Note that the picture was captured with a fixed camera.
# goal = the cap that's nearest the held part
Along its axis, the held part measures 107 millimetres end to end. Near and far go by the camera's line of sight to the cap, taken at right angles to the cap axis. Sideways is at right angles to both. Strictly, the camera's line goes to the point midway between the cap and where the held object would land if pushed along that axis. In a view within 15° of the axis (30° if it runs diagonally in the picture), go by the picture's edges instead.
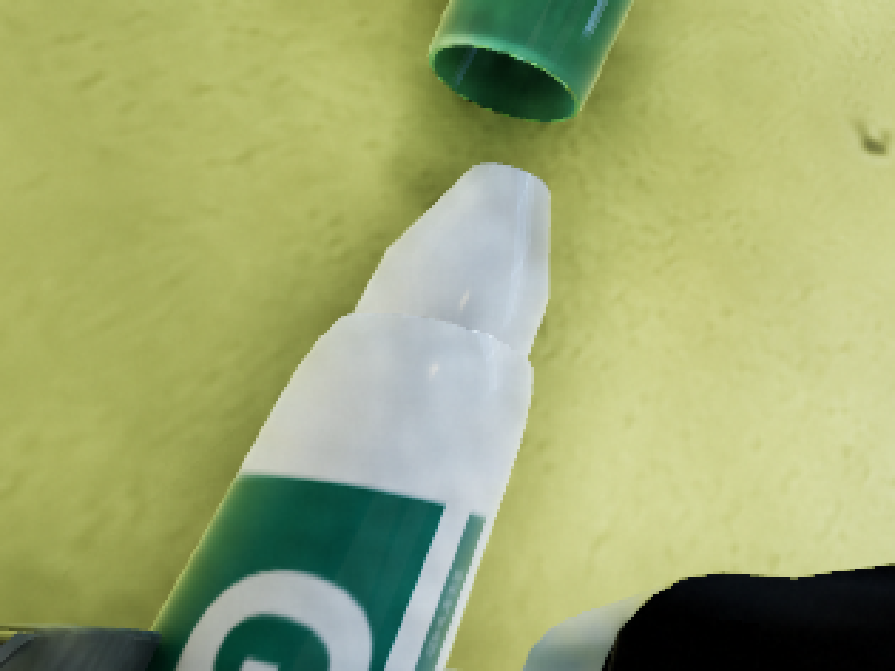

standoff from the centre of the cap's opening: 10.0 mm
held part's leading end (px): (509, 186)
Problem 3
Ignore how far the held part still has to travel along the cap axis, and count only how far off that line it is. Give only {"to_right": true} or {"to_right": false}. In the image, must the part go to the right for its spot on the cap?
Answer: {"to_right": false}
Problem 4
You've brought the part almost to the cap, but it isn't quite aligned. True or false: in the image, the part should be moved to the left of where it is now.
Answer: True
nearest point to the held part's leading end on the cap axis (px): (466, 172)
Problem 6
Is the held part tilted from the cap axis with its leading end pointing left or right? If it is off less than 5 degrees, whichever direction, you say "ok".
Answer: ok
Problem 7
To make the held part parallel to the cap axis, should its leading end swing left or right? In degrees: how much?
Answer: 1 degree left
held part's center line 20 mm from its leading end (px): (418, 394)
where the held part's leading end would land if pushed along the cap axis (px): (545, 100)
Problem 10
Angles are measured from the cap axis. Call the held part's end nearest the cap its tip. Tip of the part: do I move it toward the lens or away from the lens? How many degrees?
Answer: Toward the lens, 10°
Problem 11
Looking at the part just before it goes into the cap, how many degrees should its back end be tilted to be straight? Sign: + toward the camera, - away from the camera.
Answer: -10°
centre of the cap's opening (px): (505, 86)
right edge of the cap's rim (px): (574, 111)
